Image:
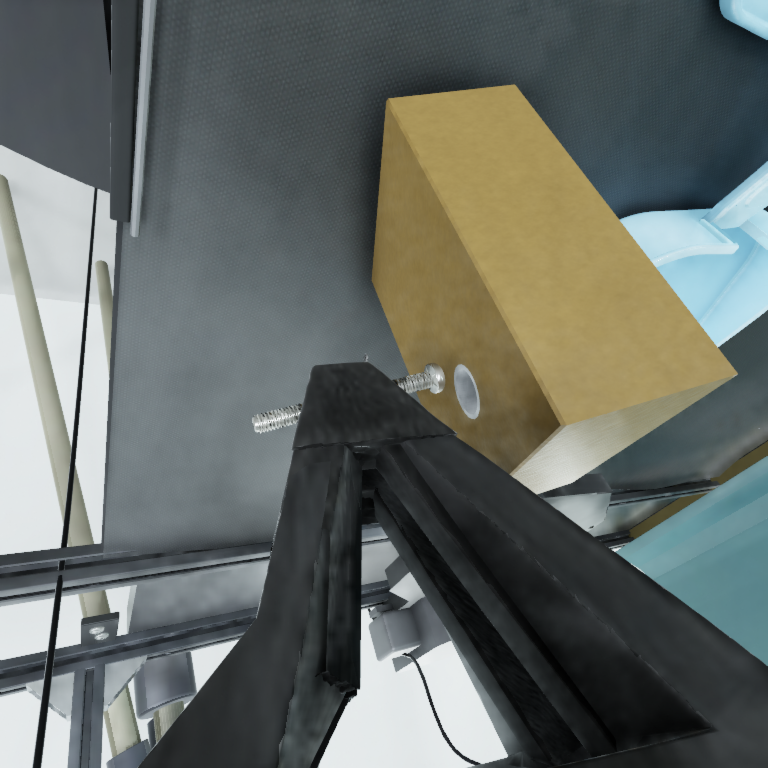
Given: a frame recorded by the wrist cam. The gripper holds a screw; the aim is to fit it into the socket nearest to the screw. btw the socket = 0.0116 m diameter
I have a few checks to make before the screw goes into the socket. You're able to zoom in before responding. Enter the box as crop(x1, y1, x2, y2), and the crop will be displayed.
crop(370, 280, 530, 440)
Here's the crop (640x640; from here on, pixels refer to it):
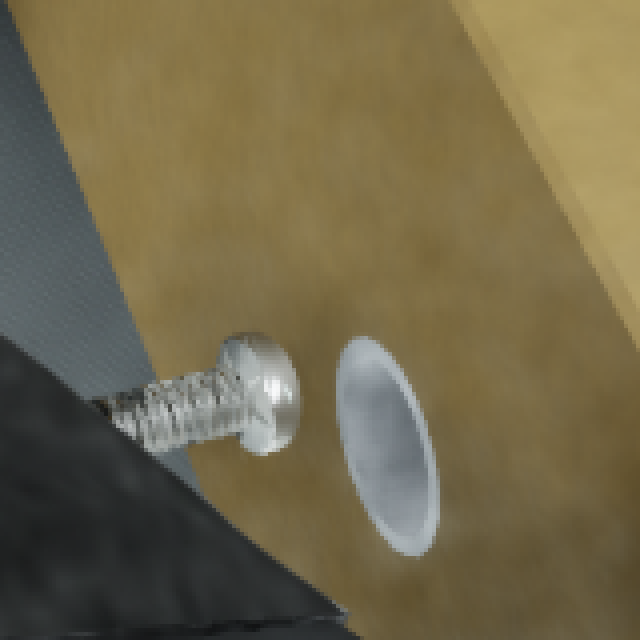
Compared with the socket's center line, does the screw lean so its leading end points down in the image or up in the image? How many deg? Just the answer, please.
0.4 degrees up
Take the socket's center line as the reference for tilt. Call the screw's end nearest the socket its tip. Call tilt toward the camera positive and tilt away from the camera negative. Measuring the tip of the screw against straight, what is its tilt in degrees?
-5.0°
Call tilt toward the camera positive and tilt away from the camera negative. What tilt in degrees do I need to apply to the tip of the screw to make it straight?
+5.0°
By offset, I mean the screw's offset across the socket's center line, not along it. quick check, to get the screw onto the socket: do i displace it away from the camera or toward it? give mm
away from the camera, 8 mm
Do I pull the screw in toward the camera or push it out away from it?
Push it out away from the camera, 8 mm.
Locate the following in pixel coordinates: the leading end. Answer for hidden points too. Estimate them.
[285, 384]
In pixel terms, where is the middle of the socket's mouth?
[385, 447]
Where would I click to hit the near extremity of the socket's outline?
[421, 439]
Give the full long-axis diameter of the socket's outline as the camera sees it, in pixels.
186
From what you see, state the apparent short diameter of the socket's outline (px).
71
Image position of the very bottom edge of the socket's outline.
[409, 538]
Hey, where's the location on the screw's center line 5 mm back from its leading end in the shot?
[206, 405]
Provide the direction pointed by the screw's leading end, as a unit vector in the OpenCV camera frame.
[0.92, -0.24, 0.30]
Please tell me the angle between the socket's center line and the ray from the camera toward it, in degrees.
68.0
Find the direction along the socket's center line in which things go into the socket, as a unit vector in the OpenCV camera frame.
[0.95, -0.24, 0.21]
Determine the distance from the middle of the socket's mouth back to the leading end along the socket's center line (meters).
0.008
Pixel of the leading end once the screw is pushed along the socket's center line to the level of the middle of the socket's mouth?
[410, 352]
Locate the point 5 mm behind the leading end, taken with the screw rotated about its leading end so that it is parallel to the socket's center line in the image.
[203, 405]
